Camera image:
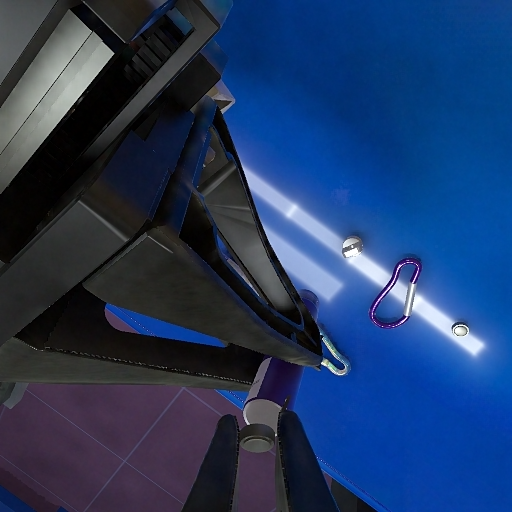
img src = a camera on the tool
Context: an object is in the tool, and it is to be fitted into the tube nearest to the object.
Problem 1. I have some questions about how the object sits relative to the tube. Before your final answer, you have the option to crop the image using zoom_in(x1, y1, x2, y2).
zoom_in(230, 370, 330, 470)
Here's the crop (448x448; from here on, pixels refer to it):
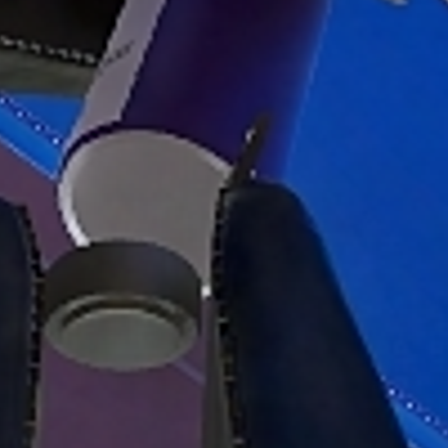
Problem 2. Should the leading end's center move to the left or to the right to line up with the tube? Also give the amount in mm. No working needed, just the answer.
right, 0.8 mm
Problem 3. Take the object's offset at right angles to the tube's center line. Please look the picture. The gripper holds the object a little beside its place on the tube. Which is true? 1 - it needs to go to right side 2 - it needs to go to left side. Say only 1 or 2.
1
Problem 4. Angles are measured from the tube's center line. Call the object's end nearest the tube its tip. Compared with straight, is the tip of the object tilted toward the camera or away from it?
The tip is tilted 10° toward the camera.
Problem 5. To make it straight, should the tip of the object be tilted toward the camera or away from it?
The tip should be tilted 10° away from the camera.
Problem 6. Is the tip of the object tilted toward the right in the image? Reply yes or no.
no
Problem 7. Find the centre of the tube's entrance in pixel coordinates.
(161, 214)
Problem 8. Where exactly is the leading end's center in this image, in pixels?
(122, 279)
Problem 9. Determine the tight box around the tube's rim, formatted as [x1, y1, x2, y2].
[72, 140, 252, 286]
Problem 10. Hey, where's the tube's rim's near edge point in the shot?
(184, 149)
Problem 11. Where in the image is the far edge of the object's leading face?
(104, 318)
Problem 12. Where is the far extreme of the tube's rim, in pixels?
(139, 277)
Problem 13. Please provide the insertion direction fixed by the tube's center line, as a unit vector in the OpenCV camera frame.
[0.28, -0.39, 0.88]
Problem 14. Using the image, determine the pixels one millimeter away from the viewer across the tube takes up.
12.5
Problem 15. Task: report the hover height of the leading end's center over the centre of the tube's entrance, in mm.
4.8 mm
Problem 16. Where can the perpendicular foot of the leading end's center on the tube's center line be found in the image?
(138, 279)
